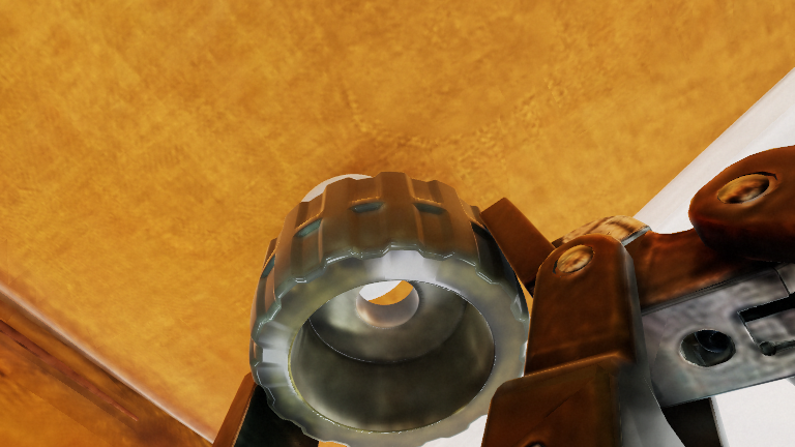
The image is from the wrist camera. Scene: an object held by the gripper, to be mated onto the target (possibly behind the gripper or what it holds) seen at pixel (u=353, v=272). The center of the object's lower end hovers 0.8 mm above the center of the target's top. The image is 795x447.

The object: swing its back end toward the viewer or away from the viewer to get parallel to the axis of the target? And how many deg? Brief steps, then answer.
Leading end at (385, 279)
20 mm back along its center line: (390, 332)
If it were straight, that would be at (389, 330)
The difference has a component of 1.7 px away from the viewer
At about 3.55 px/mm, that's 1.7 / 3.55 = 0.5 mm
Its back end leans asin(0.5 / 20) = 1° that way, so its leading end points toward the viewer
So: Toward, 1 degree
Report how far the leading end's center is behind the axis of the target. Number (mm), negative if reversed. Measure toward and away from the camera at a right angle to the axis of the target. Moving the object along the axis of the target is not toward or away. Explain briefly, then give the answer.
Leading end at (385, 279), target at (353, 272)
Gap along the axis ≈ 0.8 mm
Pushed straight on, it lands at (385, 277)
Its miss has a component of 6.3 px away from the viewer
Scale that way ≈ 3.25 px/mm
Offset = 6.3 / 3.25 = 1.9 mm
So: 1.9
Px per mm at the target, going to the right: 3.9
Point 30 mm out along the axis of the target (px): (351, 355)
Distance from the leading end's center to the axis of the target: 8.3 mm
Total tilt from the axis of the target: 2 degrees
